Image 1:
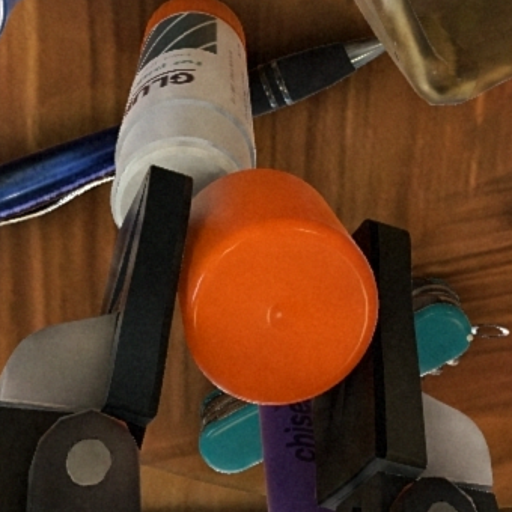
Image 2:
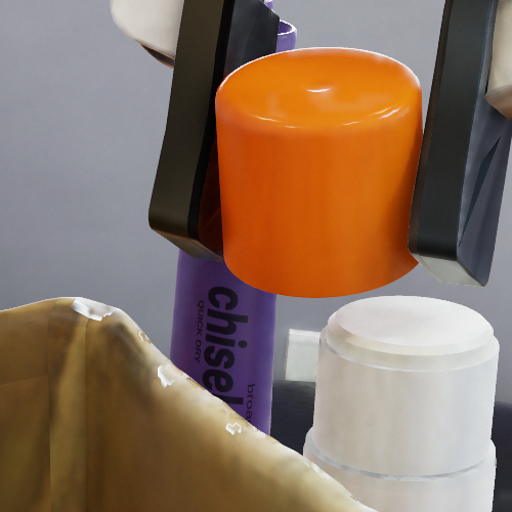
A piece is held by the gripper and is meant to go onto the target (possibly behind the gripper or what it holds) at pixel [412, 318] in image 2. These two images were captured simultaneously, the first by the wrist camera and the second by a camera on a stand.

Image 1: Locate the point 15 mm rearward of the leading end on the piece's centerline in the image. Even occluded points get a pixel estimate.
(274, 286)
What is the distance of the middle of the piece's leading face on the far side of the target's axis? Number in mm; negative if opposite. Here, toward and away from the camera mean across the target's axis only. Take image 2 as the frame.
2
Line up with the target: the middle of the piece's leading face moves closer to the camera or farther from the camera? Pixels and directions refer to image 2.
Closer
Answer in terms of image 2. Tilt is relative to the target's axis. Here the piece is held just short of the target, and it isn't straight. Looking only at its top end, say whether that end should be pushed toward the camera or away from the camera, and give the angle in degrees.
Away from the camera, 9.7°
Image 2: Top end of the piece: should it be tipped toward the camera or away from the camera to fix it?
away
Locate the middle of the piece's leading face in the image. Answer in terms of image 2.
(325, 251)
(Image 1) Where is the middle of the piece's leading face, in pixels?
(256, 248)
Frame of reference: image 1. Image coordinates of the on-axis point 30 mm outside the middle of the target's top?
(175, 316)
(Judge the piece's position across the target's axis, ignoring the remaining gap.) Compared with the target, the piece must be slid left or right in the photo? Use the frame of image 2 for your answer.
Right
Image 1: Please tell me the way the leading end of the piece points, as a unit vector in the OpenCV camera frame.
[-0.21, -0.13, 0.97]
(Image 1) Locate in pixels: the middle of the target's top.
(181, 210)
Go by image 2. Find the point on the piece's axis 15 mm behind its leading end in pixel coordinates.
(318, 152)
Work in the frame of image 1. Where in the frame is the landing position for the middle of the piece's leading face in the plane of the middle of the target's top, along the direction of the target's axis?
(253, 223)
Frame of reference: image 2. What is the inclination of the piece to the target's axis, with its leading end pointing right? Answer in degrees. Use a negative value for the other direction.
6.5
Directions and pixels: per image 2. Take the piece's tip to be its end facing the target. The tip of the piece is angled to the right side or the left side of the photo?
It is angled to the right side.
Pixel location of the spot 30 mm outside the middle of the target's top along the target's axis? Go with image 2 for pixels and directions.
(428, 108)
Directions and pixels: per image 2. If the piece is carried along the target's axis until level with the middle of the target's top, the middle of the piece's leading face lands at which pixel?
(321, 307)
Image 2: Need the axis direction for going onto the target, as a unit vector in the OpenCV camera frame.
[-0.09, 0.95, 0.29]
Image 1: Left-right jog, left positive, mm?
12 mm
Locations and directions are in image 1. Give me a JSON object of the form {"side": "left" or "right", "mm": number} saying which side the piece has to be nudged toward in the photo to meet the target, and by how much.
{"side": "left", "mm": 12}
